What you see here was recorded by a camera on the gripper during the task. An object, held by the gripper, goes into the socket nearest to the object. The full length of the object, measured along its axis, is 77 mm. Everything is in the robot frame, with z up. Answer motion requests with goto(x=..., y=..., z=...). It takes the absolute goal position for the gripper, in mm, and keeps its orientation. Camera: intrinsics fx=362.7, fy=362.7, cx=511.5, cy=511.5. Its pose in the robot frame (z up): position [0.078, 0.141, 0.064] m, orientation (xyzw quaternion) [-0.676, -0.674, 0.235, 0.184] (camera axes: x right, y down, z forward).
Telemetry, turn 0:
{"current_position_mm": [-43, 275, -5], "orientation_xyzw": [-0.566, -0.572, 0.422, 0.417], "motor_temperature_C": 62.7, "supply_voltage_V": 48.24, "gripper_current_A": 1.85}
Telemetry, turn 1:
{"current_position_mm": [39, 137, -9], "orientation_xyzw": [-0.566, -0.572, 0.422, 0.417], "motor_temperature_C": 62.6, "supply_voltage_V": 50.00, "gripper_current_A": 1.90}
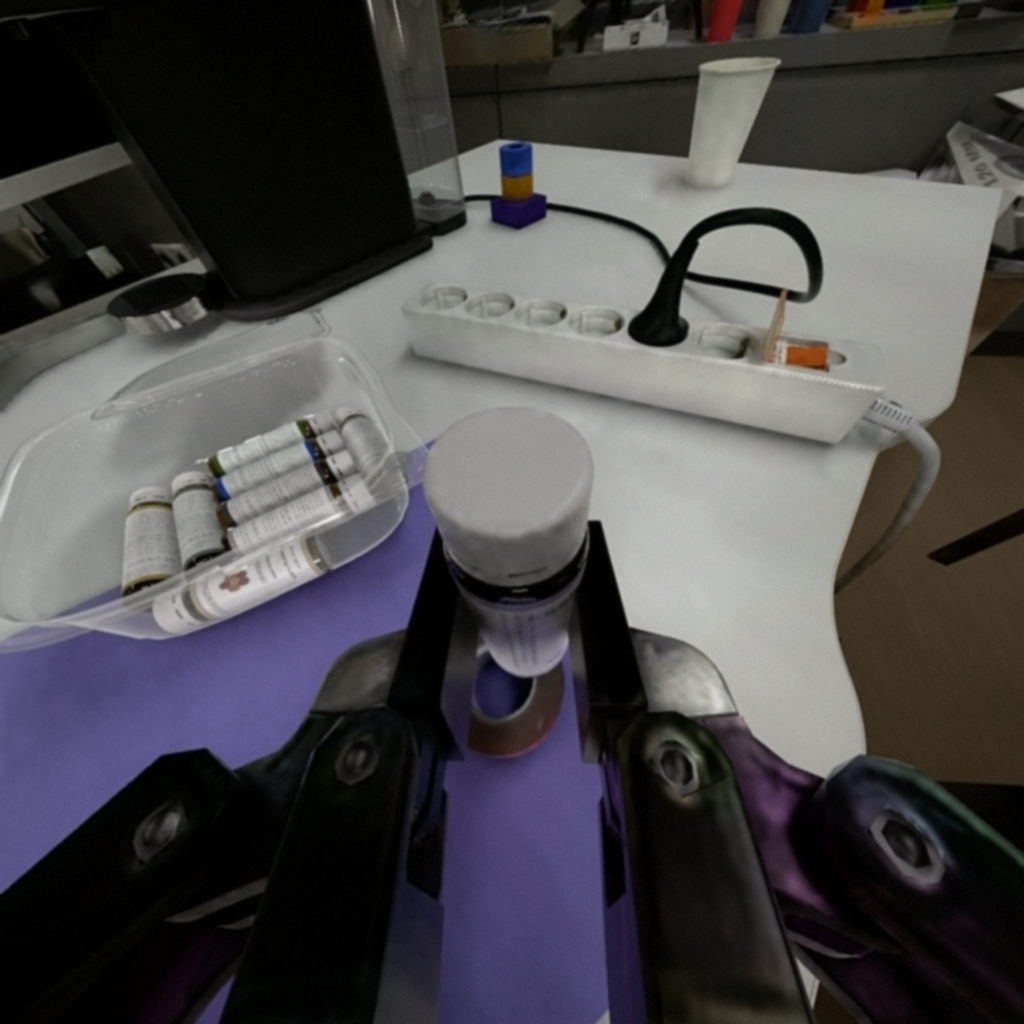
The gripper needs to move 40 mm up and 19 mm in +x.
goto(x=58, y=137, z=31)
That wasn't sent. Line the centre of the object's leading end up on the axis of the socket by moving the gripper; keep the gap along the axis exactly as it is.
goto(x=43, y=124, z=-9)
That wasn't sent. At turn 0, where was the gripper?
[-43, 275, -5]
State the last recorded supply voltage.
50.00 V
